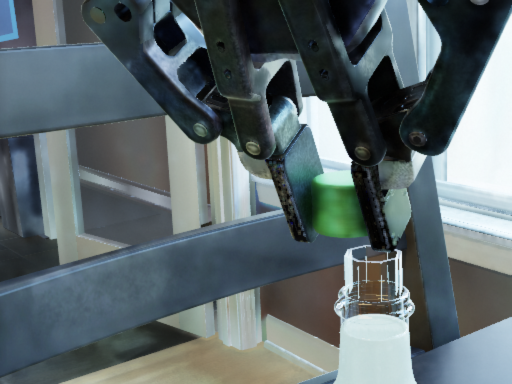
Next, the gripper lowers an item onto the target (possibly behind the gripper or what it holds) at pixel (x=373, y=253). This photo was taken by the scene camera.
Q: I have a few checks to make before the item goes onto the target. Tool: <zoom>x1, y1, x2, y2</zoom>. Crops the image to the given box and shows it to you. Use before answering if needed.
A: <zoom>270, 140, 440, 310</zoom>
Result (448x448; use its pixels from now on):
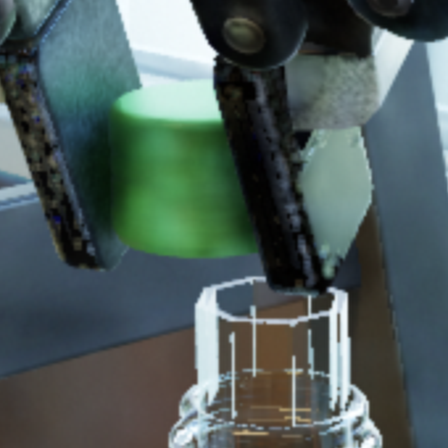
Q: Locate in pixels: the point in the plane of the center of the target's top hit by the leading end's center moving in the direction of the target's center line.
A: [211, 304]
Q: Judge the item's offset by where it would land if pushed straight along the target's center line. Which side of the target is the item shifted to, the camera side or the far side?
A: The camera side, 2 mm.
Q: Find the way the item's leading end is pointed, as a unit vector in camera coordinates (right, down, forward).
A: [0.06, 0.97, 0.23]
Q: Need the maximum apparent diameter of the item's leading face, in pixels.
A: 196 px
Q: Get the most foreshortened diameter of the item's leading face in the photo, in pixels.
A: 55 px
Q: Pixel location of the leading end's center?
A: [209, 230]
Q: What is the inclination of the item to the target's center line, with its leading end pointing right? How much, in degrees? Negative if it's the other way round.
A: +0.5
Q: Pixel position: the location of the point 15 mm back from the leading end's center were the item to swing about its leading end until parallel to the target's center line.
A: [206, 118]
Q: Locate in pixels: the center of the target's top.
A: [271, 299]
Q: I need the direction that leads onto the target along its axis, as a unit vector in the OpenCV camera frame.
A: [0.05, 0.97, 0.23]
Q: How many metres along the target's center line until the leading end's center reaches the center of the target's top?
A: 0.010 m
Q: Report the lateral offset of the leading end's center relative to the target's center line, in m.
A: 0.008 m
